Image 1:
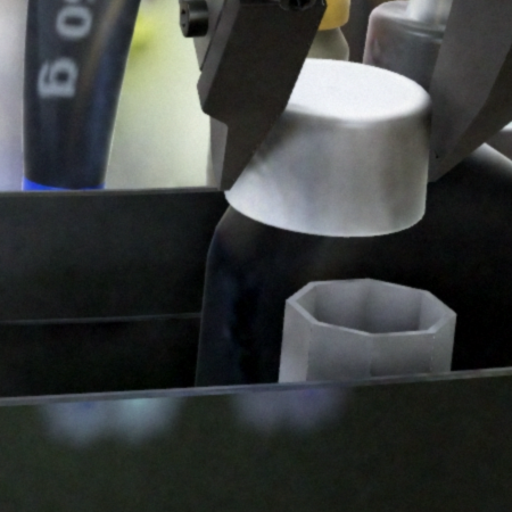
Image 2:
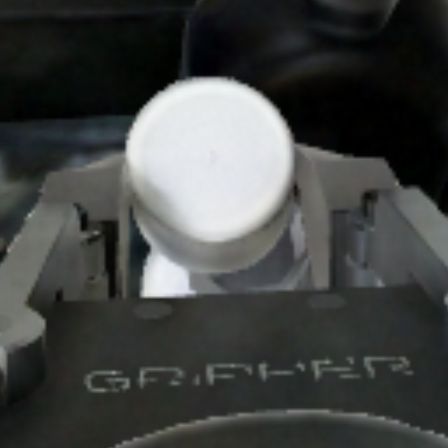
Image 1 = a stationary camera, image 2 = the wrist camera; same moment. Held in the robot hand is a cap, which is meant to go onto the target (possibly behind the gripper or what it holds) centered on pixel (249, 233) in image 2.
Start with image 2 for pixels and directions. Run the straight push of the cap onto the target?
No. Move the cap 9.2 mm right. Then push it straight on.
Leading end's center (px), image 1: (325, 202)
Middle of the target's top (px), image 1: (372, 307)
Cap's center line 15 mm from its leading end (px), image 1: (332, 112)
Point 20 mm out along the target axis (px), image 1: (384, 189)
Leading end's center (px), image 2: (210, 192)
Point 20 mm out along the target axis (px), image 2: (257, 198)
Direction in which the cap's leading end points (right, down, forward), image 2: [-0.04, 0.54, 0.84]
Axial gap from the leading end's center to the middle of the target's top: 17.1 mm
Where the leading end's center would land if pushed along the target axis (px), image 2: (207, 222)
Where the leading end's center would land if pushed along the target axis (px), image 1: (315, 302)
